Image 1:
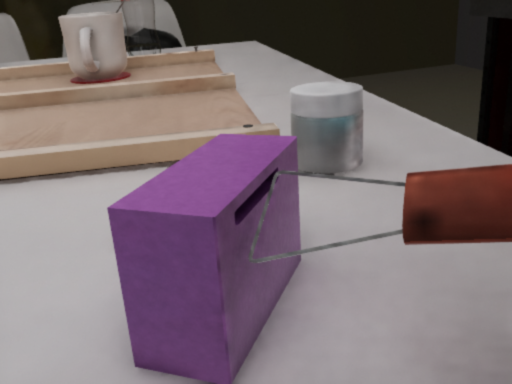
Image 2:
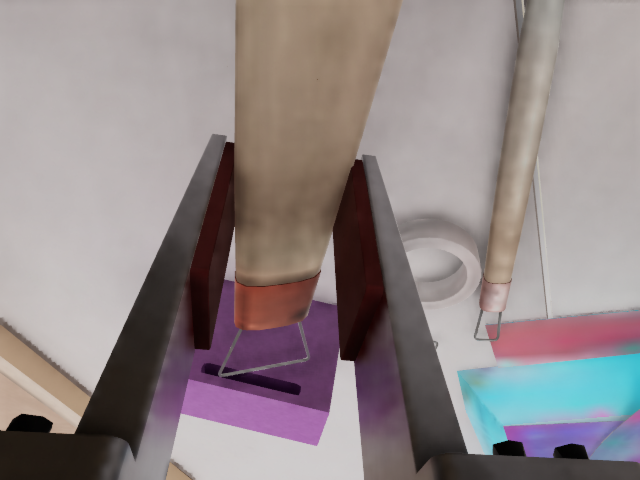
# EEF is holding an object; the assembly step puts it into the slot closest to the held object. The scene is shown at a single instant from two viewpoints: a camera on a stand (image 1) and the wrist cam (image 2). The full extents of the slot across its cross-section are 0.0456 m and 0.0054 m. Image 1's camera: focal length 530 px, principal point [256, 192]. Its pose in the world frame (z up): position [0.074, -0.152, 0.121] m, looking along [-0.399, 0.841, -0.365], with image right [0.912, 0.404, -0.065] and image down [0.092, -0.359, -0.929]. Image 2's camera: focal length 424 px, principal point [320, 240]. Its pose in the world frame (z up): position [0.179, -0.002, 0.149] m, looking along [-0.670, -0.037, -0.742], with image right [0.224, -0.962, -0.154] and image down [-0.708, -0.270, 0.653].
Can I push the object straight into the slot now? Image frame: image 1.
No. Tilt the object's rear end 7 degrees down in the image and 6 degrees away from the camera, pivoting on its leading end. Turn it 26 degrees clockwise, as seen from its rear end. Move the object 6.7 mm up in the image and 2.3 mm away from the camera. Then slide it straight in.

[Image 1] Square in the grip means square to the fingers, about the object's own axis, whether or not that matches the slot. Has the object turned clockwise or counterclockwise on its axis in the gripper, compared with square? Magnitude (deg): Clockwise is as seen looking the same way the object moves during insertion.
15 degrees counterclockwise
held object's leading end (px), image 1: [261, 213]
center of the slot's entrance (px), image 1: [258, 194]
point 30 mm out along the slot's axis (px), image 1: [344, 200]
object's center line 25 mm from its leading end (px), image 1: [332, 210]
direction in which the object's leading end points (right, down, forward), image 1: [-0.90, 0.07, 0.42]
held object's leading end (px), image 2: [265, 368]
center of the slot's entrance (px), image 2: [251, 378]
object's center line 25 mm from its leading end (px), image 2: [268, 345]
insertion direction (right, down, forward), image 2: [-0.15, 0.73, 0.67]
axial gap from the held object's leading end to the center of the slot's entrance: 2.4 mm
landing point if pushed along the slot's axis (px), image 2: [264, 370]
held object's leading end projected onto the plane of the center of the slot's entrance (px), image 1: [255, 213]
